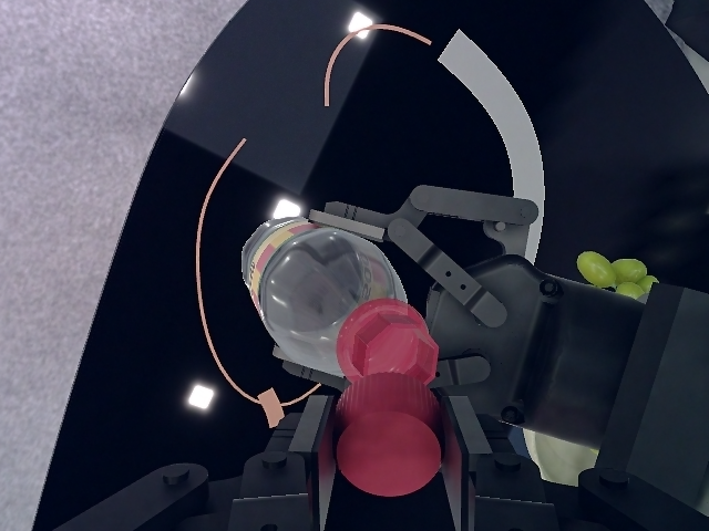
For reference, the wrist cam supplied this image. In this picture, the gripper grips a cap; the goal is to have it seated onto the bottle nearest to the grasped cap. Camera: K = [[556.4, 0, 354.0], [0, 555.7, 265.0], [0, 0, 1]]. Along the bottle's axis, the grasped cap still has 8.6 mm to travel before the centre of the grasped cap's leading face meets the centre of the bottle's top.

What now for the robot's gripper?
Swing the cap's rear end 18.9 degrees right and 12.0 degrees up in the image, pivoting on its leading end. Move the cap 7 mm right and 13 mm up in the image. Then guide it straight on.

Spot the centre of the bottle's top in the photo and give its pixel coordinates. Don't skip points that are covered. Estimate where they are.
(401, 361)

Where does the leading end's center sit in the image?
(388, 417)

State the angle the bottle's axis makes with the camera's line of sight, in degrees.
27.8

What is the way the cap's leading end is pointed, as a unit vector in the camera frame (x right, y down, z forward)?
[0.05, -0.35, 0.94]

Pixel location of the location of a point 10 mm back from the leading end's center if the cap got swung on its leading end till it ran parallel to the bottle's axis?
(400, 432)

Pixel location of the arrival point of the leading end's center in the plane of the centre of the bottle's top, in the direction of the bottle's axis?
(378, 406)
